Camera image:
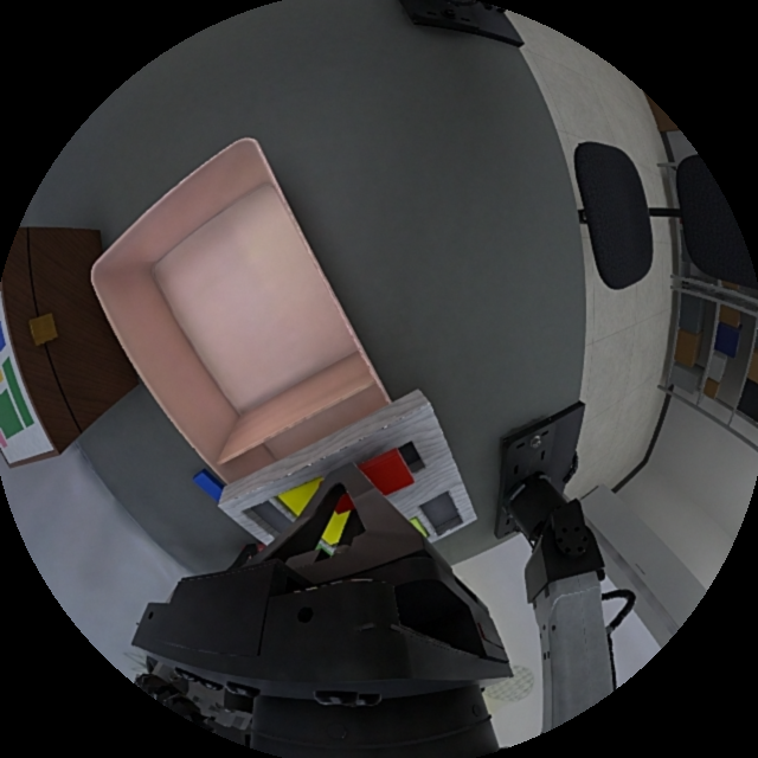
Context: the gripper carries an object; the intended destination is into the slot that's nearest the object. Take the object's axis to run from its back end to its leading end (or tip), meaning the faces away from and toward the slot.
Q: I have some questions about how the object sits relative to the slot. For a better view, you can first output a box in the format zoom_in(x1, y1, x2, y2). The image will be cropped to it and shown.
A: zoom_in(250, 360, 440, 550)
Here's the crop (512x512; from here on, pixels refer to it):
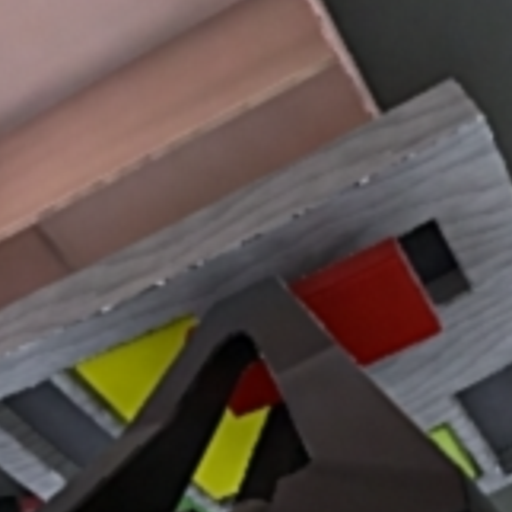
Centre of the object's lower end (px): (310, 321)
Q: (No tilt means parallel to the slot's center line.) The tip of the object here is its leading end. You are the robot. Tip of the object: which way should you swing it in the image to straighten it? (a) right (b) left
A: b
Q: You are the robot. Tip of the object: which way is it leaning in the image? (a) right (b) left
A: a
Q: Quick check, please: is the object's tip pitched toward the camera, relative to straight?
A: No
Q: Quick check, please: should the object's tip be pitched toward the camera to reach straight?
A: Yes
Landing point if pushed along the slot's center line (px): (306, 303)
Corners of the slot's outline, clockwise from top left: (220, 325), (436, 217), (475, 290), (275, 387)
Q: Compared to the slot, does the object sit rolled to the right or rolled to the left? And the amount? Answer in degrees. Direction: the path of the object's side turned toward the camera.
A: Left, 1°
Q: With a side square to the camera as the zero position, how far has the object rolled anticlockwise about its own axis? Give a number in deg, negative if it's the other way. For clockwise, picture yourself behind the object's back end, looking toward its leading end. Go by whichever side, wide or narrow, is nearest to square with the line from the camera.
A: 27
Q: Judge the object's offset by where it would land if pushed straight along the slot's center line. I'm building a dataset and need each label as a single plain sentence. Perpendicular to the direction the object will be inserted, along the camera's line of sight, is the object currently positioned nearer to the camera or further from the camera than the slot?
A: It is positioned nearer to the camera.
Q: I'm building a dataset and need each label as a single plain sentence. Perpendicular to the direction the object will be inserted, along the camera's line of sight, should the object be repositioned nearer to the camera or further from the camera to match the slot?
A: It should be repositioned further from the camera.
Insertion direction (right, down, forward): [-0.20, -0.37, 0.91]
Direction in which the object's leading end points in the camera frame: [-0.07, -0.26, 0.96]
